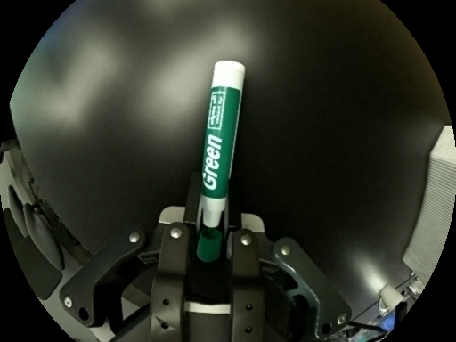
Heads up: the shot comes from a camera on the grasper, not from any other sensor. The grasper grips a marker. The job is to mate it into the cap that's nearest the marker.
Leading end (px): x=210, y=231
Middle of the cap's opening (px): x=211, y=233
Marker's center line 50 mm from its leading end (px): x=217, y=163
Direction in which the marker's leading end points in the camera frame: [-0.13, 0.96, 0.24]
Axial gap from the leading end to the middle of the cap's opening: 3 mm
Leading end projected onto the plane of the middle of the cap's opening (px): x=210, y=234
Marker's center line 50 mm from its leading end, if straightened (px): x=216, y=163
